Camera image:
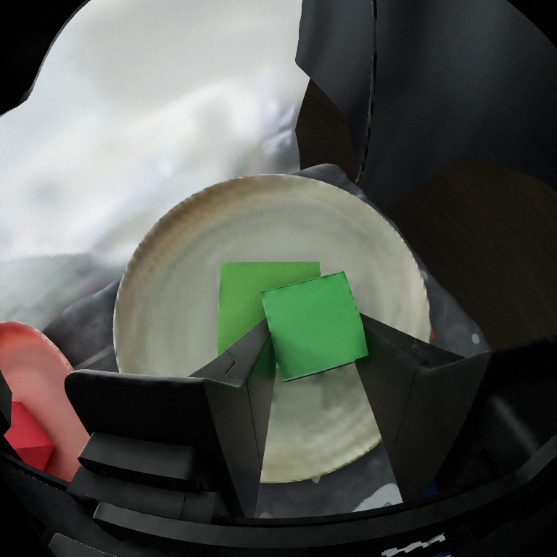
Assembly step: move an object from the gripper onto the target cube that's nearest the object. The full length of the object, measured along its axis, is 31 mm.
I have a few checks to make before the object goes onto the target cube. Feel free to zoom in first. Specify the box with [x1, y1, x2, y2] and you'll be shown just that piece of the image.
[120, 170, 460, 510]
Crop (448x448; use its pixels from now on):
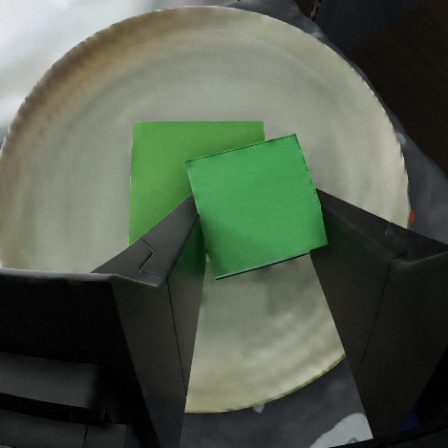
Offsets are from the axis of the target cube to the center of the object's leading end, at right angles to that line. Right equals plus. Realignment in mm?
-17 mm
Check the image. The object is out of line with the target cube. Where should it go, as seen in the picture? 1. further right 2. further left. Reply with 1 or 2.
2
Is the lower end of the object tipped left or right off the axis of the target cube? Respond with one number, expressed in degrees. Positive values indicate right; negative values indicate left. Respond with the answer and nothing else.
+3
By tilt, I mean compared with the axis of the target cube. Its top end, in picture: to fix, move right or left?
right
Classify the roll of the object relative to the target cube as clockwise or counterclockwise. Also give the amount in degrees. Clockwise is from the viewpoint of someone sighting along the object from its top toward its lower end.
counterclockwise, 13 deg
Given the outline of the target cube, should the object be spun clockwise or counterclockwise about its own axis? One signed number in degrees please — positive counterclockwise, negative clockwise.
-13
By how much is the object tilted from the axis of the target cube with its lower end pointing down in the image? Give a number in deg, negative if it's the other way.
+1
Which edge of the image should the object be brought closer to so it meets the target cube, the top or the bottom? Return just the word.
top
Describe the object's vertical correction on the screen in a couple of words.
Move it up
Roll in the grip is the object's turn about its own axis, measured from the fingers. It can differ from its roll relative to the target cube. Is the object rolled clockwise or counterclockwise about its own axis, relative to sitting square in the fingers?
counterclockwise
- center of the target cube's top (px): (198, 183)
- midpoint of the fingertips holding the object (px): (247, 209)
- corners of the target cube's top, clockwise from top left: (133, 121), (263, 120), (272, 252), (126, 253)
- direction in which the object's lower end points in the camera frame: [0.03, 0.38, 0.92]
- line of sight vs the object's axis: 11 deg
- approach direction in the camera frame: [-0.01, 0.37, 0.93]
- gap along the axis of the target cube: 5 mm
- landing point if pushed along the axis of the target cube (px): (248, 225)
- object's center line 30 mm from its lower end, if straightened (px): (264, 203)
